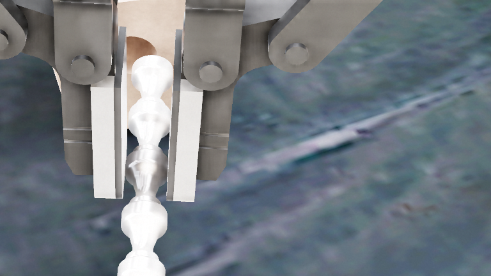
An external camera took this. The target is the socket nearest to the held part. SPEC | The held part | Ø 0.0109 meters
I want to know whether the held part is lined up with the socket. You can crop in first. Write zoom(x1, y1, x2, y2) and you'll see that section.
zoom(60, 0, 330, 270)
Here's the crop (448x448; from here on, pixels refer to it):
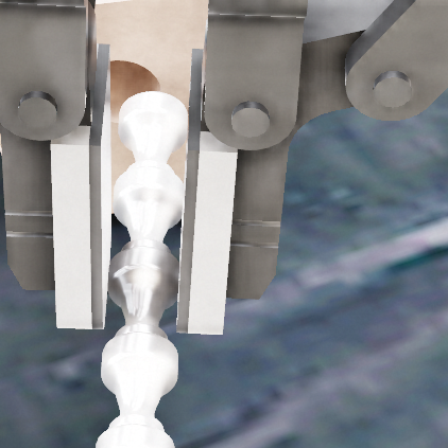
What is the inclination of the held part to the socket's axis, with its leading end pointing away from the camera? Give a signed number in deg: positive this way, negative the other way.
-5
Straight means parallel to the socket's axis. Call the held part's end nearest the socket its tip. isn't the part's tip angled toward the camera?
yes
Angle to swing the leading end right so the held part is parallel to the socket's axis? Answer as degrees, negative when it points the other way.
1
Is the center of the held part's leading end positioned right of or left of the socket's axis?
Right
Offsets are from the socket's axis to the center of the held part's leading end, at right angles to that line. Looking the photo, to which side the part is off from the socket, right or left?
Right
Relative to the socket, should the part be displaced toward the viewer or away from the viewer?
Away from the viewer
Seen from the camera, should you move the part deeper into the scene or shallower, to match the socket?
Deeper
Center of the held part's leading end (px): (153, 114)
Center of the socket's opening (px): (120, 92)
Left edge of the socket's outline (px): (79, 88)
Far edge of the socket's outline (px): (118, 122)
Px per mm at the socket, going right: 6.0
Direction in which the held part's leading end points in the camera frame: [-0.01, -0.75, 0.66]
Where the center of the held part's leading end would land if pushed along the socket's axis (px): (158, 63)
